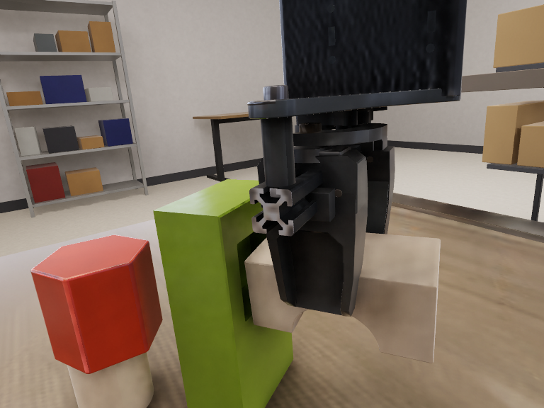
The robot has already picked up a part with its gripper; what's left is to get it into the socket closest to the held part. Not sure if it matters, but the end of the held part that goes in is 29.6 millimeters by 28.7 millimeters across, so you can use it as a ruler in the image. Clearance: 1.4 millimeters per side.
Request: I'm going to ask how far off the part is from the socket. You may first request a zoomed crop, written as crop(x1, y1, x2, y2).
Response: crop(180, 98, 490, 408)
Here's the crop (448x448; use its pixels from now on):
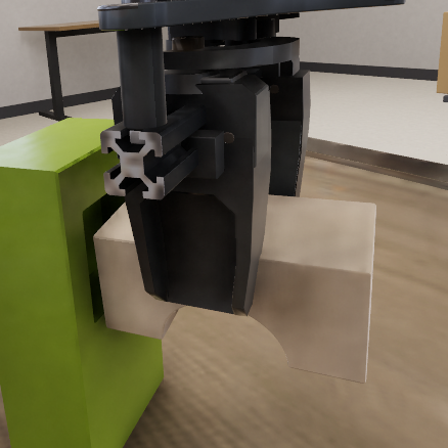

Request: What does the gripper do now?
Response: Turn the part 6 deg clockwise, as seen from its back end. Shift the part 0.0026 m toward the top of the picture and 0.0022 m toward the viewer. Then slide it straight in.

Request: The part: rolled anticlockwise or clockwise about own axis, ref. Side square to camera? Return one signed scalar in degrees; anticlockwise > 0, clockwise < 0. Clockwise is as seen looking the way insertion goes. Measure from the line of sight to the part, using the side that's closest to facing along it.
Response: 36

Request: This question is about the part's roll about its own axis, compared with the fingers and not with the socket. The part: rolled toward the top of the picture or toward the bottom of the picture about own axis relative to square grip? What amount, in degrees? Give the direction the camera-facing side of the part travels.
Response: 7 deg down
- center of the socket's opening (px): (118, 241)
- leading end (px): (122, 252)
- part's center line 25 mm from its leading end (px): (209, 265)
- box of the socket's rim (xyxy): [82, 169, 146, 324]
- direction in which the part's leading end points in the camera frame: [-0.90, -0.05, 0.43]

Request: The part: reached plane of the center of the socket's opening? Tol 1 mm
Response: yes
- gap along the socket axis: 0.0009 m
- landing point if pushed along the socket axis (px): (120, 252)
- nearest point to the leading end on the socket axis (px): (120, 242)
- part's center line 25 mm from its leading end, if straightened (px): (209, 266)
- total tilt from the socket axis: 1 deg
